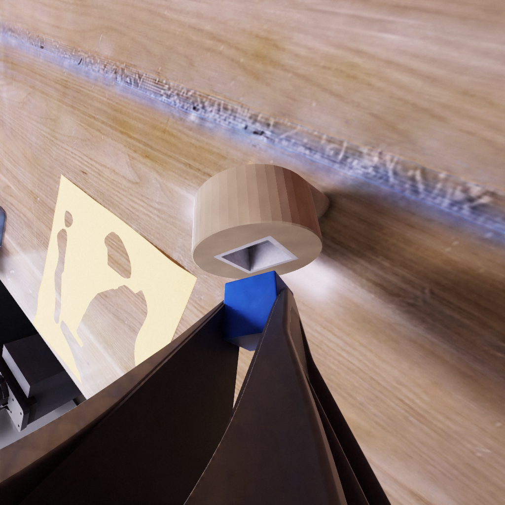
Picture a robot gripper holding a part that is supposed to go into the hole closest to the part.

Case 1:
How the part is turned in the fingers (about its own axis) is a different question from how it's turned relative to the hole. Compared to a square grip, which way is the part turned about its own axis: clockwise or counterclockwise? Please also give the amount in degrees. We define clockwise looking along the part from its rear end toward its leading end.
counterclockwise, 3 deg
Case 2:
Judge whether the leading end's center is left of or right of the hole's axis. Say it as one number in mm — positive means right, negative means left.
-0.1
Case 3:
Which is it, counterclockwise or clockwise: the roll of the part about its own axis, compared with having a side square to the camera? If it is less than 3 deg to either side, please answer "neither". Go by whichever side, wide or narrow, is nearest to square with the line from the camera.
counterclockwise
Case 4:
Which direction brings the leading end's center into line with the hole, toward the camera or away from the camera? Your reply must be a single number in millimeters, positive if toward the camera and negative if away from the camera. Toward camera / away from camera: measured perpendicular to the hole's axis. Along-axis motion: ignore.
-5.0
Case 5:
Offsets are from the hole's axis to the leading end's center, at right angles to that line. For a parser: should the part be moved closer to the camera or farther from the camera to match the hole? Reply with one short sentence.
It should be moved farther from the camera.
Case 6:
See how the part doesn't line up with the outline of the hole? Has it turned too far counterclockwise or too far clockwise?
clockwise
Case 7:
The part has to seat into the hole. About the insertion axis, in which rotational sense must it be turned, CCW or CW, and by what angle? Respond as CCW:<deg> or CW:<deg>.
CCW:7
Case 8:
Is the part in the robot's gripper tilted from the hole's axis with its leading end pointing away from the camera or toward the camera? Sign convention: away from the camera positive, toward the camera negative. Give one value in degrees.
10
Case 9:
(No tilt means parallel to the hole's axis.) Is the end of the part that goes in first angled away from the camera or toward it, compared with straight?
away
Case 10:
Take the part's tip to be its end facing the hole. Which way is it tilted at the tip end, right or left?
right
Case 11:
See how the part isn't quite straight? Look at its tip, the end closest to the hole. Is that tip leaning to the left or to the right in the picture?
Right
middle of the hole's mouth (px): (257, 257)
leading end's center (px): (260, 287)
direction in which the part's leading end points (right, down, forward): [-0.02, -0.81, 0.59]
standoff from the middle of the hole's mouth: 18.3 mm
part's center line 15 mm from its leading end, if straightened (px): (263, 319)
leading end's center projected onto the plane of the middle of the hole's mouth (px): (257, 253)
